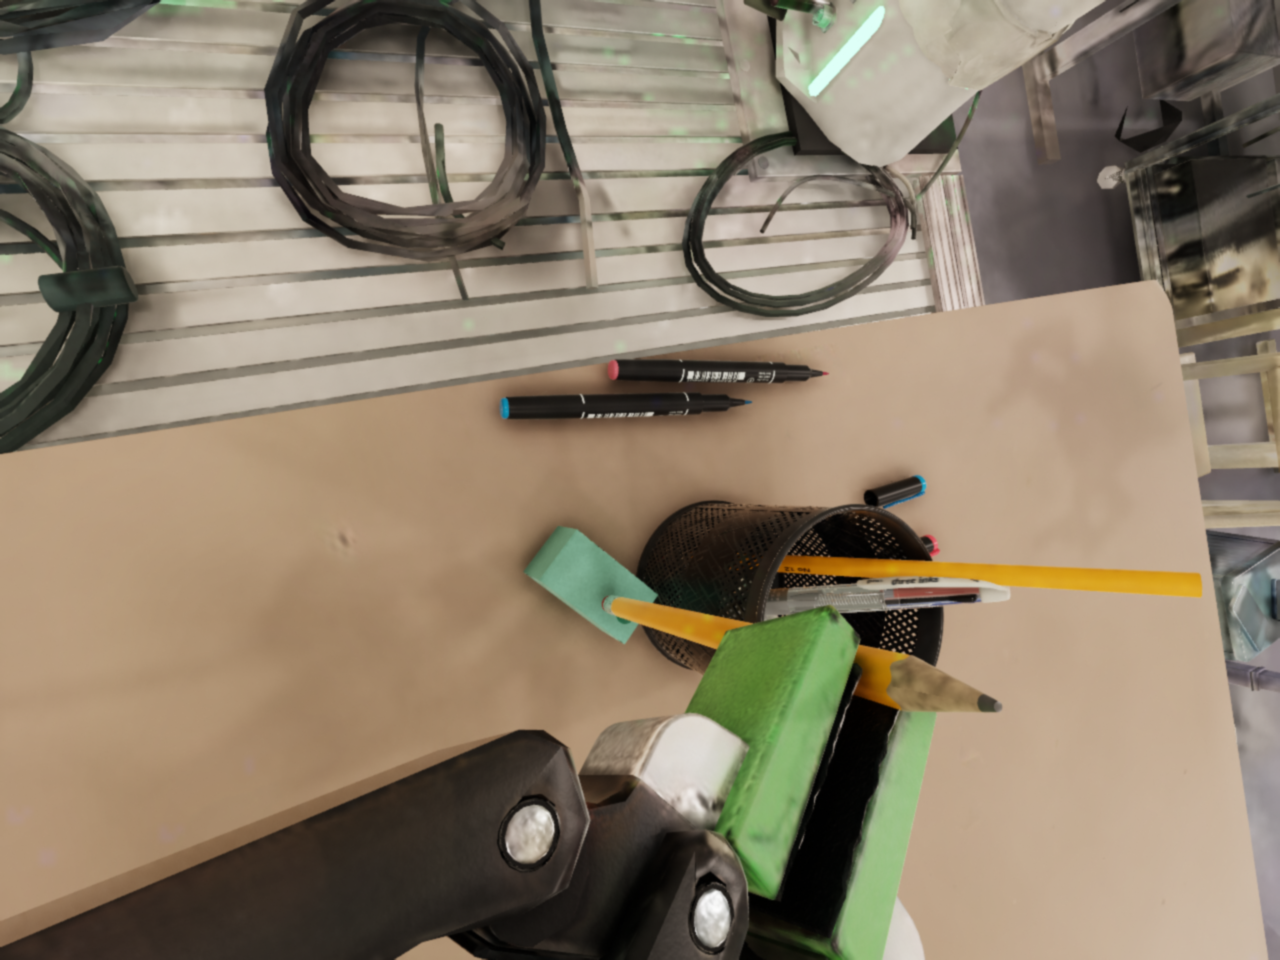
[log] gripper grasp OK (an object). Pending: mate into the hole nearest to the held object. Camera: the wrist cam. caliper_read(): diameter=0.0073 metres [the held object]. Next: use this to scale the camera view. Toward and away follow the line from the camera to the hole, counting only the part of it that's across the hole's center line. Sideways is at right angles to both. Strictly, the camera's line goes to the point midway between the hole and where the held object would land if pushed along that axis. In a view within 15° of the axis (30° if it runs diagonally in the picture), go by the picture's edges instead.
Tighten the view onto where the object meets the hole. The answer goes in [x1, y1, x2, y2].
[560, 540, 660, 640]
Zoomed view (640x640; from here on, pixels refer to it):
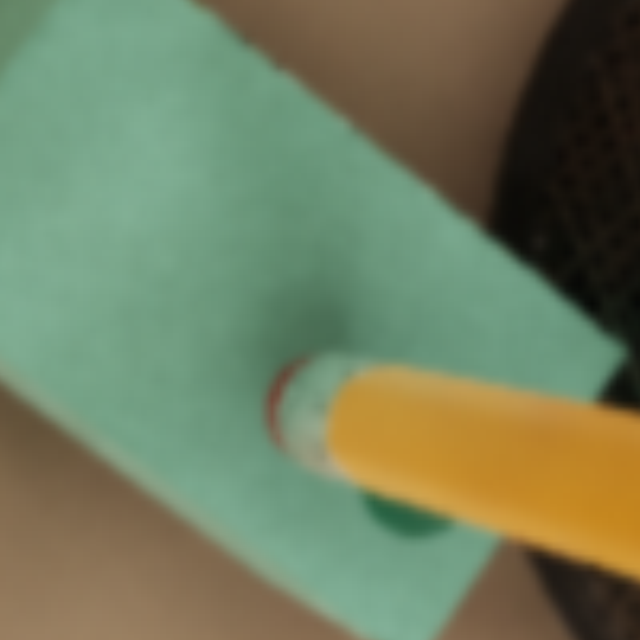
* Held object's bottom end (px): (315, 409)
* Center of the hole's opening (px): (420, 472)
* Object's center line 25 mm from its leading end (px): (422, 437)
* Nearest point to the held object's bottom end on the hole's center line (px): (433, 478)
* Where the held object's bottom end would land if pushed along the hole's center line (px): (303, 403)
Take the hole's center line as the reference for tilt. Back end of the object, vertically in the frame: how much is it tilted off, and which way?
2.5°, up
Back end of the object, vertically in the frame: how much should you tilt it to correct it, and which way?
2.5°, down
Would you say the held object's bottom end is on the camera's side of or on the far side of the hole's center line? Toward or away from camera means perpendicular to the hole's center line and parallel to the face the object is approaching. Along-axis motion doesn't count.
Camera's side
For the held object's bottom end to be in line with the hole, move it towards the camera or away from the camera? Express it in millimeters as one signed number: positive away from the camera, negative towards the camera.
9.4
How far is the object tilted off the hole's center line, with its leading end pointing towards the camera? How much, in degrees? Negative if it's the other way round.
-9.0
